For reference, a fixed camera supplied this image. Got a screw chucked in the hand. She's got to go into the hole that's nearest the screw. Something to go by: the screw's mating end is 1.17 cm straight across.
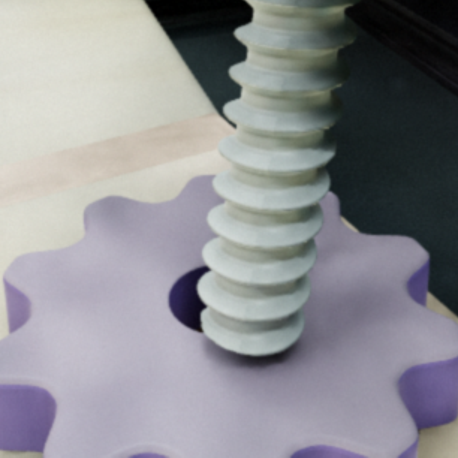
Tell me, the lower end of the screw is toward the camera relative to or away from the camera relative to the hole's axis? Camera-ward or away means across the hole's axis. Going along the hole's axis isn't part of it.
Toward
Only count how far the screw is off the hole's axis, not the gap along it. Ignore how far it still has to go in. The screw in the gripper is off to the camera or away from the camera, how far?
To the camera, 7 mm.
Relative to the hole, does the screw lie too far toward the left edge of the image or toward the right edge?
It lies too far toward the right edge.
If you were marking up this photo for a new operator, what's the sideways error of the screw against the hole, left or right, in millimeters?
Right, 3 mm
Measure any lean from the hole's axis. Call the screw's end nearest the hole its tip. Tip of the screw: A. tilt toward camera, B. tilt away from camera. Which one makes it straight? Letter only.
B
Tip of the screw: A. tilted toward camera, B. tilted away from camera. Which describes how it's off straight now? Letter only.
A
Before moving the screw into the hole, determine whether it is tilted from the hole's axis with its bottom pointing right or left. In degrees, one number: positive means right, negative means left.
-9
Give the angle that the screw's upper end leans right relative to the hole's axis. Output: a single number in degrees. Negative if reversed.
9
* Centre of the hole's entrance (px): (221, 296)
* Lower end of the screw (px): (250, 328)
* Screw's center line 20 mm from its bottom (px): (279, 155)
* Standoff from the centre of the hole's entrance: 1 mm
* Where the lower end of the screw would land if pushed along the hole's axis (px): (250, 339)
